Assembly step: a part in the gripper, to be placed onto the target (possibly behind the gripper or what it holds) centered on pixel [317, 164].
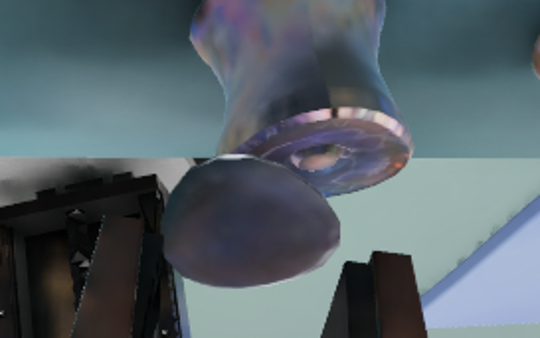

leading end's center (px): [246, 223]
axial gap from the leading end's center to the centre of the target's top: 6.1 mm

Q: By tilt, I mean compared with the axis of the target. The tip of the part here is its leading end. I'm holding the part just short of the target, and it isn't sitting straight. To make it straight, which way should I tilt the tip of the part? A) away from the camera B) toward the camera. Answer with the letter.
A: B

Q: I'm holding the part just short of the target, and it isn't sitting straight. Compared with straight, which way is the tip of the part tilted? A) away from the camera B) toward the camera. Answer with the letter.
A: A

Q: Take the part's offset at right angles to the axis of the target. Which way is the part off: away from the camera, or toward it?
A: toward

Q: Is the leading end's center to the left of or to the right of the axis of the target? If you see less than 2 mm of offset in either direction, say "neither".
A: left
